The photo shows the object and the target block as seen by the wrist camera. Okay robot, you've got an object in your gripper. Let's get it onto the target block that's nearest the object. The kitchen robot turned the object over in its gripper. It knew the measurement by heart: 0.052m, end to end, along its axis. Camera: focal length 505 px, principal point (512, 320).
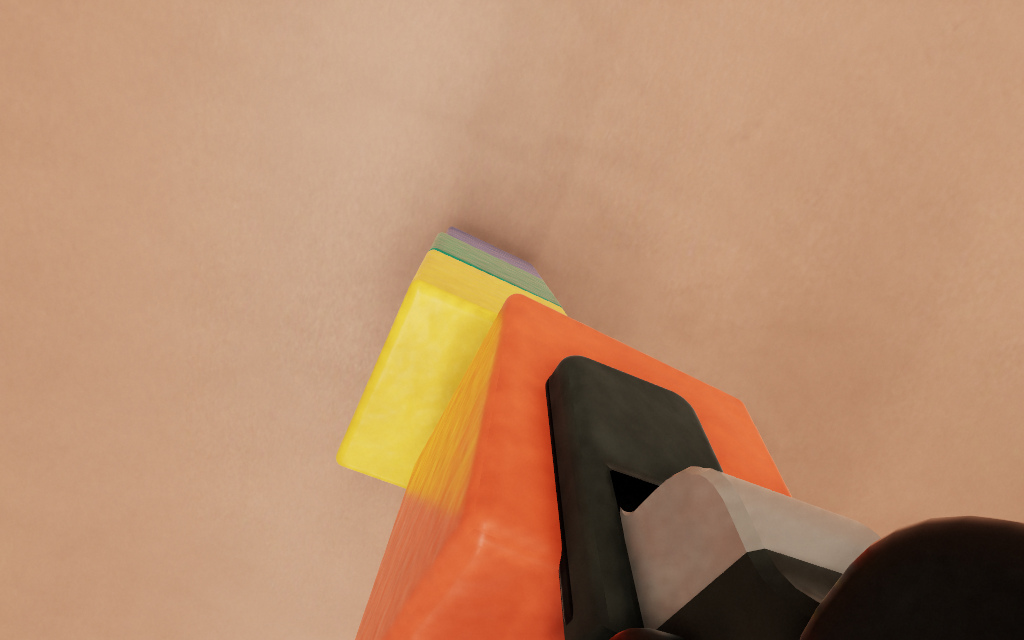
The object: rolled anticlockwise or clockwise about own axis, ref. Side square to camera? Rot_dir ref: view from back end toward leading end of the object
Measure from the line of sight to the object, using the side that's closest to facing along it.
clockwise
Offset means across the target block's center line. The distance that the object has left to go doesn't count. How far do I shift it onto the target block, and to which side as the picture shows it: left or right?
21.4 mm to the left
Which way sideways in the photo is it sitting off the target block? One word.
right
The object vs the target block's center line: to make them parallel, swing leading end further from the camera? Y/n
yes
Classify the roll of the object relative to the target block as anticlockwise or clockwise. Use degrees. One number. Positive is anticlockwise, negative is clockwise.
-1
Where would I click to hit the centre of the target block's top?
(466, 415)
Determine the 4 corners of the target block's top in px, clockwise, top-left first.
(412, 280), (603, 363), (512, 529), (332, 466)
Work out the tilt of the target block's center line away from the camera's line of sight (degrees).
27
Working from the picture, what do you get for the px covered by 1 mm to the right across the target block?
4.2
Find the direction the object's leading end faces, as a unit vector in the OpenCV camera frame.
[0.08, -0.48, 0.87]
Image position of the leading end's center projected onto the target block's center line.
(466, 451)
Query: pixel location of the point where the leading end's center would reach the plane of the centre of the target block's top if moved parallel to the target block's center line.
(555, 399)
